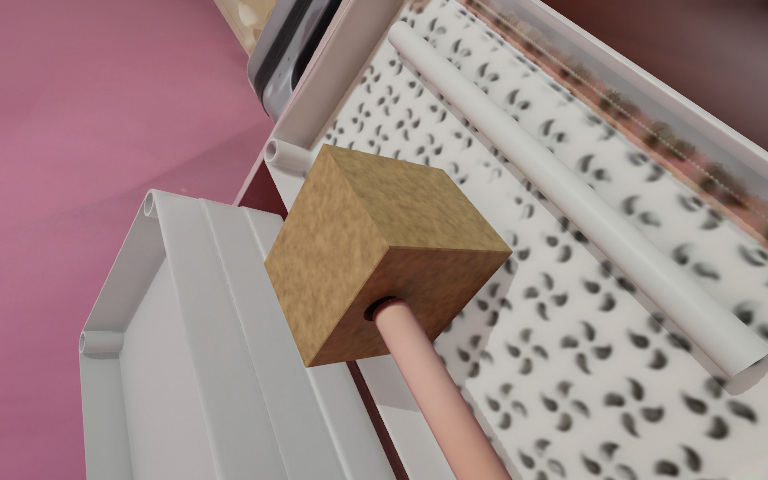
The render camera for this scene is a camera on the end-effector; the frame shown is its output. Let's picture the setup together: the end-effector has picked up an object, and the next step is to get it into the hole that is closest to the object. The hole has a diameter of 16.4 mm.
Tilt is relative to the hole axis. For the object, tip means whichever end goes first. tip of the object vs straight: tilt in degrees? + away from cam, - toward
+3.7°
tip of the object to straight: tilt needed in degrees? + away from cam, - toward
-3.7°
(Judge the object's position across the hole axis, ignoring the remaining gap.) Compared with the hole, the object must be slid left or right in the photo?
Left
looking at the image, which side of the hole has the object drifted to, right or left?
right
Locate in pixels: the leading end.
(389, 310)
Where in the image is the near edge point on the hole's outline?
(376, 300)
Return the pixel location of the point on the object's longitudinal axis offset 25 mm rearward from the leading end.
(418, 361)
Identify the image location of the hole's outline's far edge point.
(385, 316)
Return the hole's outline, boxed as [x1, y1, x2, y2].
[363, 295, 399, 321]
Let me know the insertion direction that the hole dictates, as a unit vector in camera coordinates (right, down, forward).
[-0.44, -0.70, 0.56]
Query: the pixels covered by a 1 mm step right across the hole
2.4
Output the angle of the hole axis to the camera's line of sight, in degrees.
63.0
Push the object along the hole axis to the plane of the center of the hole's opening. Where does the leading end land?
(386, 305)
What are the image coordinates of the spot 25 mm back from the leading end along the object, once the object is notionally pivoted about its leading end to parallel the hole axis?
(419, 362)
